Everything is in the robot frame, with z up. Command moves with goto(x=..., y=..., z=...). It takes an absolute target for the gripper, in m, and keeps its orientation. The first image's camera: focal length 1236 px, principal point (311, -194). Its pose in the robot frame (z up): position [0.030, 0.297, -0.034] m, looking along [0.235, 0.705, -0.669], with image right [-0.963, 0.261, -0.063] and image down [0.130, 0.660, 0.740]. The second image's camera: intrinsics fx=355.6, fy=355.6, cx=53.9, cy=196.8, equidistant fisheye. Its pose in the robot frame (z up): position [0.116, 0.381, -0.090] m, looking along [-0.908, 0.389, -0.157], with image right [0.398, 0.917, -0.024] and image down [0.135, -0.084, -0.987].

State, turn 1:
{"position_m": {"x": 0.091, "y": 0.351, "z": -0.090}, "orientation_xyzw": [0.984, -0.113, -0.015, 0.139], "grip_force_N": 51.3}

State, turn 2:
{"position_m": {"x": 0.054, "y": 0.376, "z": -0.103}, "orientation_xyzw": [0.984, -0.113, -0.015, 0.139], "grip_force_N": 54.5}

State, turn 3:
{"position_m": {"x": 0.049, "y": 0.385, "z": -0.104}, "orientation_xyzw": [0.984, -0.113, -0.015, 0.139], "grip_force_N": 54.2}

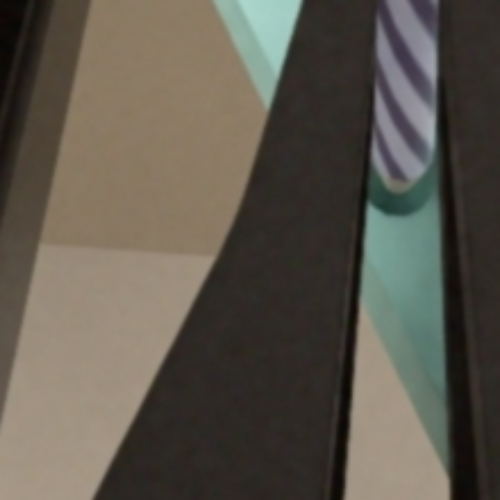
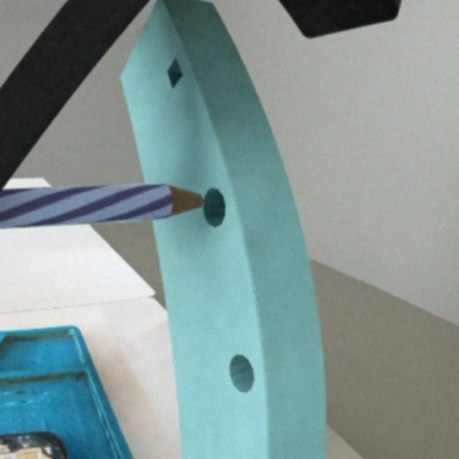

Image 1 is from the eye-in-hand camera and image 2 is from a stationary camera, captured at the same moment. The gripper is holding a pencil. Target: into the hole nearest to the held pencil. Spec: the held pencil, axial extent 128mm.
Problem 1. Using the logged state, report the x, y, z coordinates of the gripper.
{"x": 0.049, "y": 0.385, "z": -0.104}
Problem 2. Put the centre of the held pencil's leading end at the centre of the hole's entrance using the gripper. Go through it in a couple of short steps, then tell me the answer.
Now at {"x": 0.049, "y": 0.385, "z": -0.104}
Move by {"x": 0.001, "y": 0.004, "z": -0.002}
x: 0.049 + 0.001 = 0.050
y: 0.385 + 0.004 = 0.389
z: -0.104 - 0.002 = -0.106
Answer: goto(x=0.050, y=0.389, z=-0.106)
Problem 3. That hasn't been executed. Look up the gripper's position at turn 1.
{"x": 0.091, "y": 0.351, "z": -0.090}
